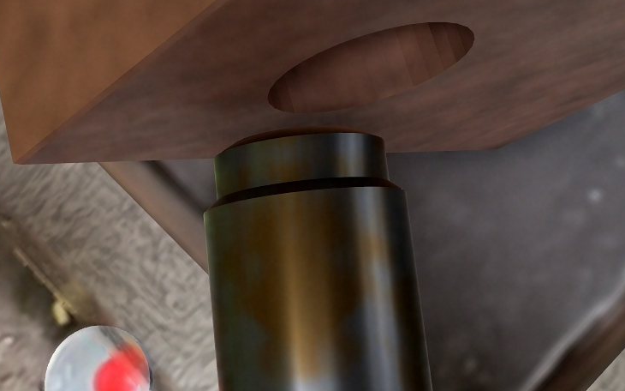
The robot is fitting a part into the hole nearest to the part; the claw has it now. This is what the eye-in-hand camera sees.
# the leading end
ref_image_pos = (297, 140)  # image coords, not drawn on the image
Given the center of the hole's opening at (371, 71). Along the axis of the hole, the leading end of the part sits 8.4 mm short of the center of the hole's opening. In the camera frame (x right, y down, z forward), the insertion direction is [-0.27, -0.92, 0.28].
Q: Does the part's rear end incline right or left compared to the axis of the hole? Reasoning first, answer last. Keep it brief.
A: Leading end at (297, 140)
30 mm back along its center line: (317, 320)
If it were straight, that would be at (347, 313)
The difference has a component of 31.3 px left
At about 6.16 px/mm, that's 31.3 / 6.16 = 5.1 mm
Its rear end leans asin(5.1 / 30) = 10° that way, so its leading end points right
So: left
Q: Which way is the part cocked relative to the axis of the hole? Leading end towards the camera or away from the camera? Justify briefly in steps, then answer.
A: If it were straight, the part would be seen about 75° from end-on
It's seen about 79° from end-on
Its rear end leans 79 - 75 = 4° away from the camera, so its leading end points towards the camera
So: towards
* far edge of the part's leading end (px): (306, 152)
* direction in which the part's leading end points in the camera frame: [-0.11, -0.97, 0.21]
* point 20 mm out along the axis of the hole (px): (405, 180)
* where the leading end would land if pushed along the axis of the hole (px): (284, 94)
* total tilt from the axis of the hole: 10 deg
